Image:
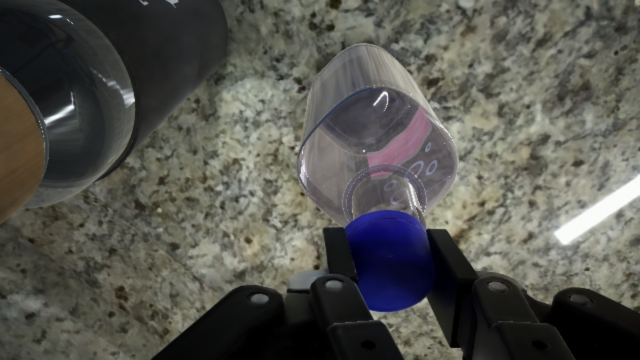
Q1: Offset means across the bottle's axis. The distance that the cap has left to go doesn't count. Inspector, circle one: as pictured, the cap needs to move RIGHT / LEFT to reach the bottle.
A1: Right
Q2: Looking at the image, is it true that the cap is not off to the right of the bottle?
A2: Yes
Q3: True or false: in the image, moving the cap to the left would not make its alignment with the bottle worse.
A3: False
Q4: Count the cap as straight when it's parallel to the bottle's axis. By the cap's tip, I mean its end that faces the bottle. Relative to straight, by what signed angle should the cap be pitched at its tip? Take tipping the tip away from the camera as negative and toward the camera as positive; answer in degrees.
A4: -15°
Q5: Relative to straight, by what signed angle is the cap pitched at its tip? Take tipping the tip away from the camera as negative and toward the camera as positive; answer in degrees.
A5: +15°
